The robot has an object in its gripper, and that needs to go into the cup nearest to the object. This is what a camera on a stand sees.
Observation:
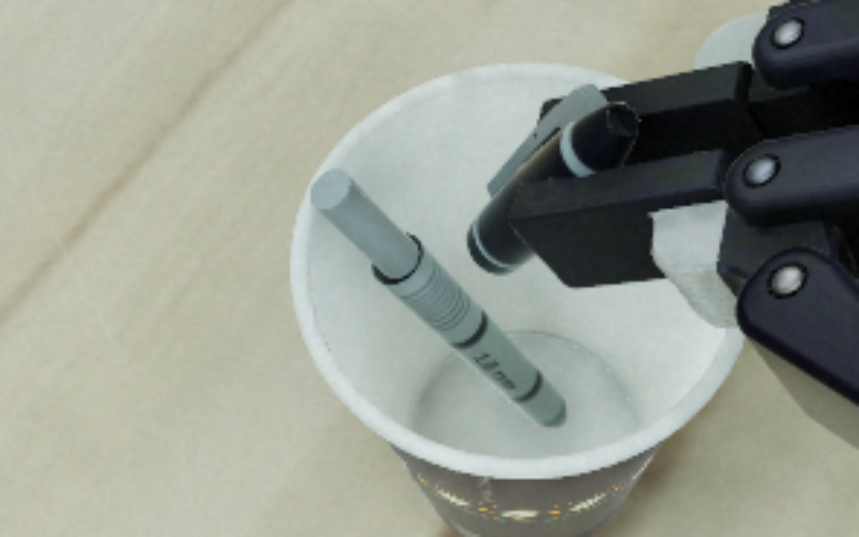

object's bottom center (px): [497, 244]
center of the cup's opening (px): [521, 254]
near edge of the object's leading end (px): [497, 276]
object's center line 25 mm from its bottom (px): [552, 189]
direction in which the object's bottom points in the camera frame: [-0.36, 0.22, 0.91]
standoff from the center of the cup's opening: 3.8 mm
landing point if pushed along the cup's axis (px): [498, 254]

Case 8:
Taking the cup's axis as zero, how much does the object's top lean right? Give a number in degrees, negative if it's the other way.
23

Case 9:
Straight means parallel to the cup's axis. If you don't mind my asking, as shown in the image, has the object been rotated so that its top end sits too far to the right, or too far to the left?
Its top end sits 23° too far to the right.

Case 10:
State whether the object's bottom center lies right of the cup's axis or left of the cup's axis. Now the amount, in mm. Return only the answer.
4.4 mm left

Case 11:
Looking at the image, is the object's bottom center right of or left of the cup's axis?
left

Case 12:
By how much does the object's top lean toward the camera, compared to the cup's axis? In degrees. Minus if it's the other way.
7

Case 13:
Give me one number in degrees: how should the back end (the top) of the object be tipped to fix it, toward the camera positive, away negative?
-7°
